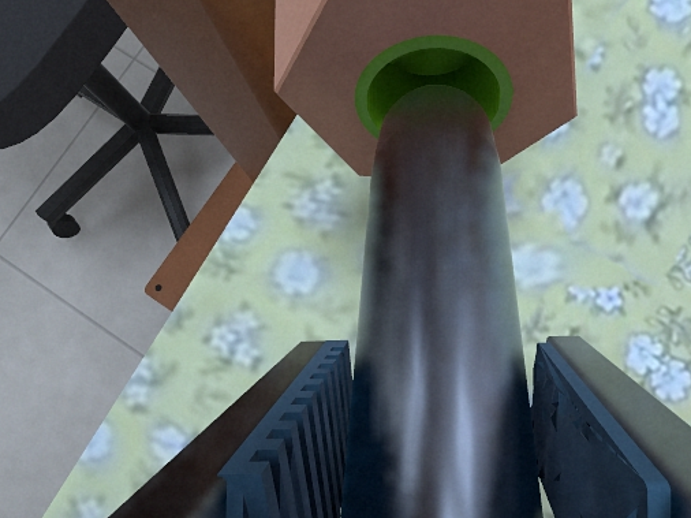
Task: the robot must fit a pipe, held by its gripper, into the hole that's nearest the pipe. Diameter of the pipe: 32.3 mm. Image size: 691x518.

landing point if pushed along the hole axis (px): (434, 101)
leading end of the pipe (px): (435, 140)

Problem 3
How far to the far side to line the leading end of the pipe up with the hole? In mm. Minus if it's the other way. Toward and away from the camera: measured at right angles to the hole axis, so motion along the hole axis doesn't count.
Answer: 1.9

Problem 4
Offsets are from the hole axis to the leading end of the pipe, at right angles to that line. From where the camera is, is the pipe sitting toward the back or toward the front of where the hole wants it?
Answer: front
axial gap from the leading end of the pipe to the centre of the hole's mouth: 11.3 mm
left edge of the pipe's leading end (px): (380, 143)
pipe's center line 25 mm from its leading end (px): (436, 207)
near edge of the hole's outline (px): (431, 48)
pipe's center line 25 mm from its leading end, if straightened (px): (437, 230)

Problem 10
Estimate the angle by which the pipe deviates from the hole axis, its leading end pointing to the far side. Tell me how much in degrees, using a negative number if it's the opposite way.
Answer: 21

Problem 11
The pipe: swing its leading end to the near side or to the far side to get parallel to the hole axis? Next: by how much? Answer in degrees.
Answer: 21° to the near side
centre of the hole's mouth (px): (433, 106)
